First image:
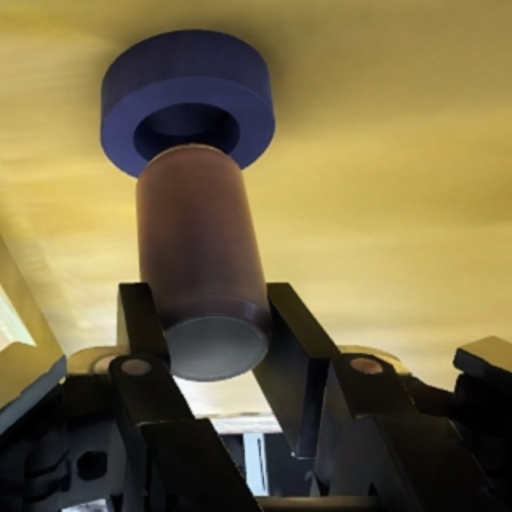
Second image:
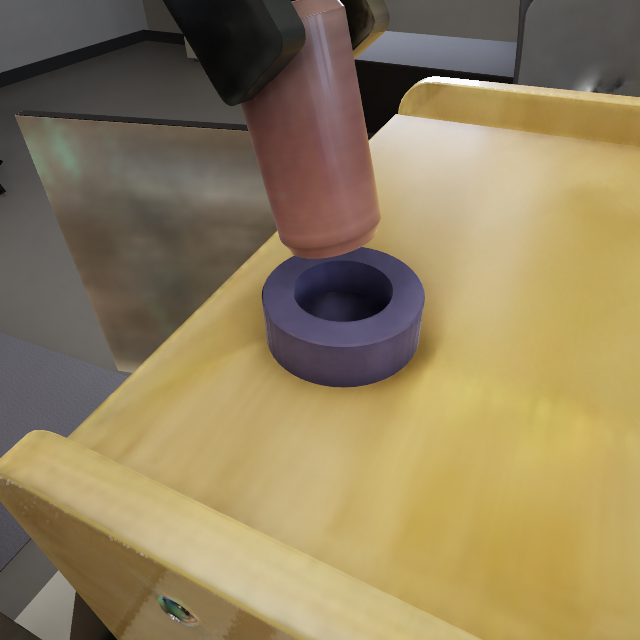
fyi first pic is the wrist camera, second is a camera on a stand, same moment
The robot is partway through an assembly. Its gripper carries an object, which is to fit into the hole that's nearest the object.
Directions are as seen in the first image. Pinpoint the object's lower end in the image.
[187, 180]

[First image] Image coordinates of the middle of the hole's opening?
[186, 138]

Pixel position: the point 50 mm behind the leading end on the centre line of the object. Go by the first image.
[208, 334]

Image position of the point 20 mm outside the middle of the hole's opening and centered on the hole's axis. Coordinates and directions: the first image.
[189, 200]

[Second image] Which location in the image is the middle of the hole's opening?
[342, 288]

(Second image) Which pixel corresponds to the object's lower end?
[333, 238]

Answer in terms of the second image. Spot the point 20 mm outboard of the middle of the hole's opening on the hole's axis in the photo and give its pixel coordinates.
[343, 227]

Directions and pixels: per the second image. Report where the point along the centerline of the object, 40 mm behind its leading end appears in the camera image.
[295, 78]

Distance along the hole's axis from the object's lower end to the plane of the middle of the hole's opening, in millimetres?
15.9 mm

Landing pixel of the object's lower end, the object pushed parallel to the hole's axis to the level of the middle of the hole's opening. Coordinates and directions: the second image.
[333, 286]

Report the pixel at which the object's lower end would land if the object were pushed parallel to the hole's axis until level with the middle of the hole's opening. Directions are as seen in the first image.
[185, 131]

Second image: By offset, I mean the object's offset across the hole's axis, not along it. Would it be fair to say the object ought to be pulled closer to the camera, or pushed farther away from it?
pulled

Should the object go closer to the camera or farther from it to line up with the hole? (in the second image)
Closer

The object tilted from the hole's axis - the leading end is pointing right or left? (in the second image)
right

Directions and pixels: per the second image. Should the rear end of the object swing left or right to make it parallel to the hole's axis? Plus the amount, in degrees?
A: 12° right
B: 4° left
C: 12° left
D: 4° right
A

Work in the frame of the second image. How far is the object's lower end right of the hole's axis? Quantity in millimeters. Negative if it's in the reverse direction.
-2.7

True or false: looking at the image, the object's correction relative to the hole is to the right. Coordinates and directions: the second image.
True

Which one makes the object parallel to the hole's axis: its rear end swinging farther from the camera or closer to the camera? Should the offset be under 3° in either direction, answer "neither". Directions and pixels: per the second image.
closer

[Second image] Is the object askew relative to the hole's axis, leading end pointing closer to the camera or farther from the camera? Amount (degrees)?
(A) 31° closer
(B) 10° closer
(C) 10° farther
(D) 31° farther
B
